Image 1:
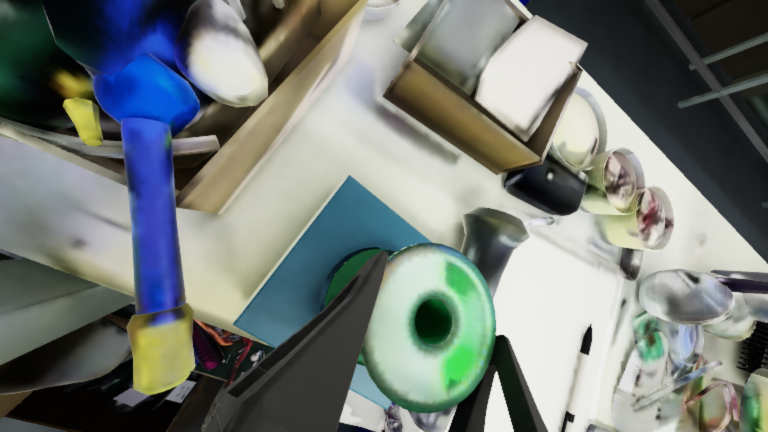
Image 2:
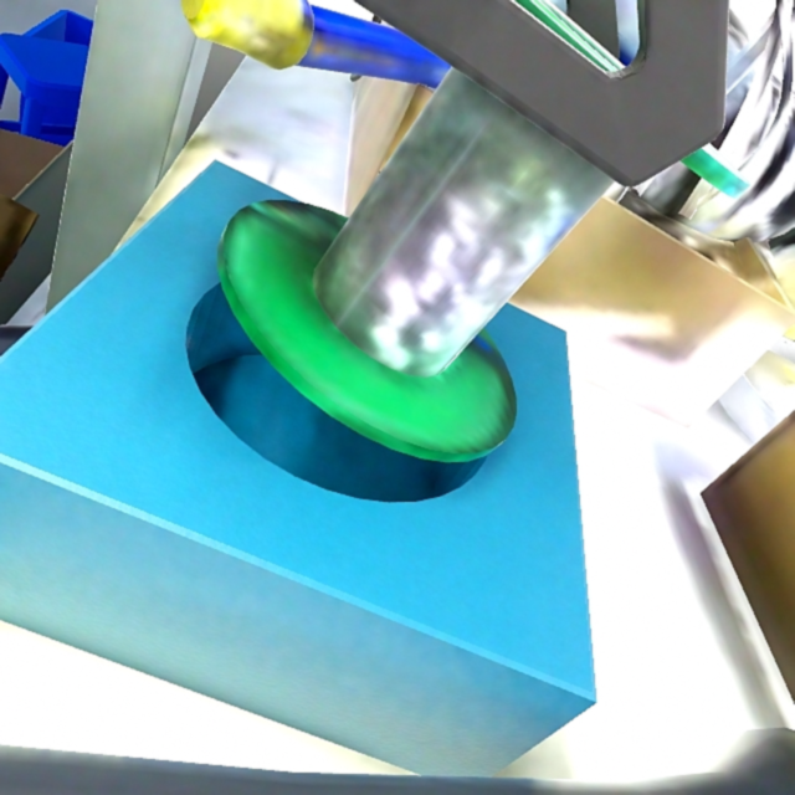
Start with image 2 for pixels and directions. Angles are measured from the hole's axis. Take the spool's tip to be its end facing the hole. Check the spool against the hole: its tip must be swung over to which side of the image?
Right
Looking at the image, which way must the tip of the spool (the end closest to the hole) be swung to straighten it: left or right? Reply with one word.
right
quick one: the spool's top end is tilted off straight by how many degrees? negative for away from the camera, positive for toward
-4°
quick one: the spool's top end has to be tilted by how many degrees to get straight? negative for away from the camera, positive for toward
+4°
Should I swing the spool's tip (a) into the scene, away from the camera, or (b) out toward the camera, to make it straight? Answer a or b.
a
